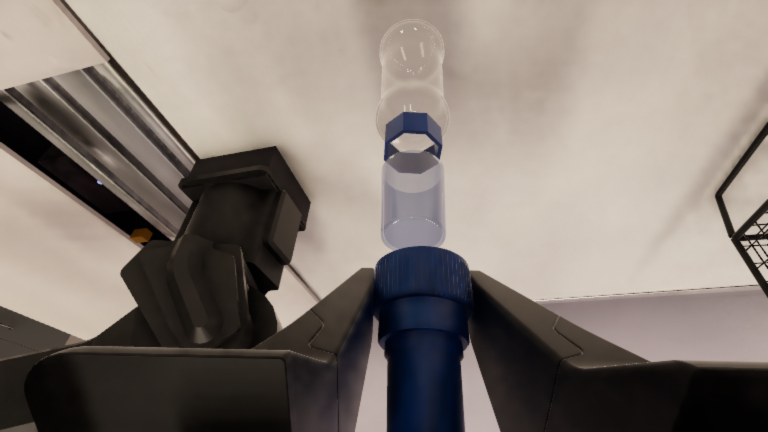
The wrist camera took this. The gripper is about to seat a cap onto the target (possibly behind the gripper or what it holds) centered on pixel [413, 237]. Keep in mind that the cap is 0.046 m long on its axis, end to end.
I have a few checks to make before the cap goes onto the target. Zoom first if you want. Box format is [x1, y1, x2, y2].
[240, 72, 600, 432]
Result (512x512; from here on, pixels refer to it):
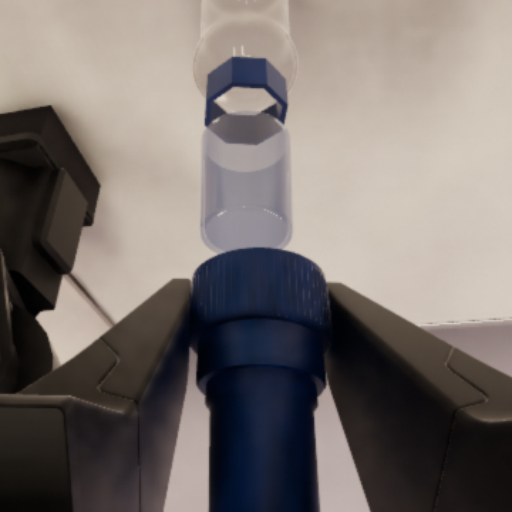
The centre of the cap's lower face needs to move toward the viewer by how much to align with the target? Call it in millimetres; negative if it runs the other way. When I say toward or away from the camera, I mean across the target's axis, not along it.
+2.4
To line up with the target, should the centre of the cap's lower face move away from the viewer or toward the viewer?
toward
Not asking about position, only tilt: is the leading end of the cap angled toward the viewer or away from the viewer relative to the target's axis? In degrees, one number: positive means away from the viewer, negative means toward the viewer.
+1
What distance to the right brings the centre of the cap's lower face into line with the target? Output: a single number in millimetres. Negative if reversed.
-2.3
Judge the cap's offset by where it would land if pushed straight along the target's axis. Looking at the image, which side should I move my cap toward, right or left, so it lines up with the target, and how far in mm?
Left, 2.3 mm
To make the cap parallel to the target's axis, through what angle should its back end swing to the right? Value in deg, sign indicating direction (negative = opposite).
0
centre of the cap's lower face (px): (257, 283)
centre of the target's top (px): (246, 236)
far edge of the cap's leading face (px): (257, 314)
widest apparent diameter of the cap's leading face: 134 px
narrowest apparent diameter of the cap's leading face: 68 px
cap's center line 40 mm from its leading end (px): (263, 500)
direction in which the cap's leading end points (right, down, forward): [0.04, -0.78, 0.63]
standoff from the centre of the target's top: 10.6 mm
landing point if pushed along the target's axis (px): (256, 242)
